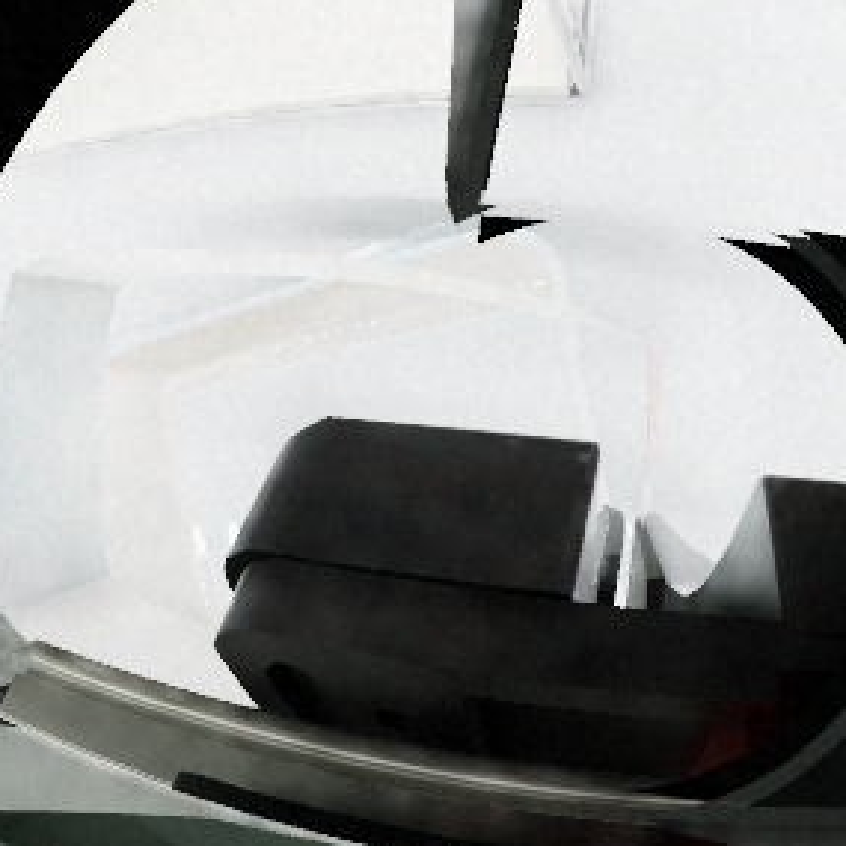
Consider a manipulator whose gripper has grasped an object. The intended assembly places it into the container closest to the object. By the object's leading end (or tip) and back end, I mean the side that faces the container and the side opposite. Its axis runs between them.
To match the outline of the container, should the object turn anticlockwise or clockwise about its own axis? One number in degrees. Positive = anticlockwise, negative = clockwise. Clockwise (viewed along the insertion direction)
19

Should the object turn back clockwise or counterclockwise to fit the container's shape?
counterclockwise

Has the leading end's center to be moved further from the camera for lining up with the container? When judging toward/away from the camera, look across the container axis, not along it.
yes

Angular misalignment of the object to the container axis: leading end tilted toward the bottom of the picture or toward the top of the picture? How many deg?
up, 2°

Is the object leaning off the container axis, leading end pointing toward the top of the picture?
yes

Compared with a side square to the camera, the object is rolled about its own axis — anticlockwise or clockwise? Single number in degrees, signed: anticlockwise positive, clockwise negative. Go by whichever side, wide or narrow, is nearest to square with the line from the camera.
-24
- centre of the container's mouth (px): [281, 491]
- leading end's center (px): [322, 479]
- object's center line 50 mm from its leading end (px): [219, 511]
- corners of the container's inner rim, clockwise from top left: [60, 374], [543, 224], [624, 641], [122, 681]
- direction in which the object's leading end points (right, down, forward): [0.13, -0.09, 0.99]
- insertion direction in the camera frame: [0.13, -0.05, 0.99]
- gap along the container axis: 6 mm
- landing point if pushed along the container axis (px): [331, 477]
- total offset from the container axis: 18 mm
